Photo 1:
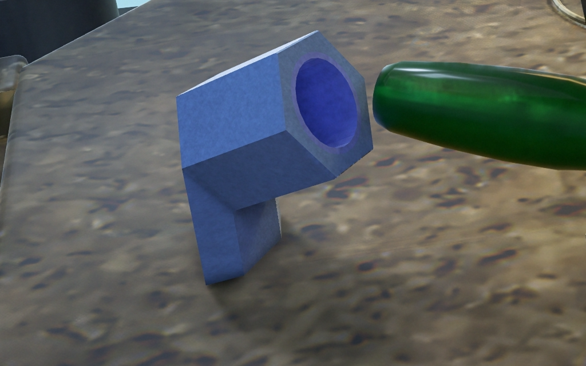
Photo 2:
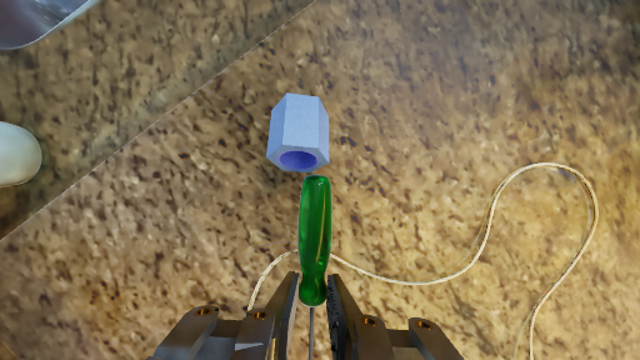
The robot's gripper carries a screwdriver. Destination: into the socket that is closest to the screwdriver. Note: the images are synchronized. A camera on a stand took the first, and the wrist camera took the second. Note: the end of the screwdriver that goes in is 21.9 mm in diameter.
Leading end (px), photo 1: [379, 94]
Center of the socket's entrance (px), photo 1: [327, 102]
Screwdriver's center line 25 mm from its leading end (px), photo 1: [469, 108]
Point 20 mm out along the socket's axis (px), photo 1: [388, 79]
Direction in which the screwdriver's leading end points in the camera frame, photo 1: [-0.87, -0.18, 0.46]
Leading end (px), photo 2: [316, 175]
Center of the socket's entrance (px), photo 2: [298, 160]
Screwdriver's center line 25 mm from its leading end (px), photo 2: [315, 212]
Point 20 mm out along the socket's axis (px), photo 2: [296, 189]
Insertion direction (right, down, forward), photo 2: [0.01, -0.92, 0.39]
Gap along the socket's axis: 7 mm
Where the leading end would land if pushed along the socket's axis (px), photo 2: [316, 165]
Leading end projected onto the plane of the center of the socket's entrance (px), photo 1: [358, 102]
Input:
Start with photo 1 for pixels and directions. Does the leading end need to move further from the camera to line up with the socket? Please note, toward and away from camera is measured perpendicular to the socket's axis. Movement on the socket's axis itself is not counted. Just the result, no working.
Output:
No
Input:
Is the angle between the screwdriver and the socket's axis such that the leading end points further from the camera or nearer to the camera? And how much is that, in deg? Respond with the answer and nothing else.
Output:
7° nearer
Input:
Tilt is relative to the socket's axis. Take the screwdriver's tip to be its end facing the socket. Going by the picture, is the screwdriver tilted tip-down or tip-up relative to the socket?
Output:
tip-up
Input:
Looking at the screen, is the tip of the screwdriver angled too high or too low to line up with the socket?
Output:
Too high
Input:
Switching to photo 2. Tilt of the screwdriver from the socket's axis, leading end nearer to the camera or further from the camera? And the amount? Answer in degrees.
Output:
27° nearer
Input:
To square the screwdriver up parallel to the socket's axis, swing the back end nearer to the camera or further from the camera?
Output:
Nearer
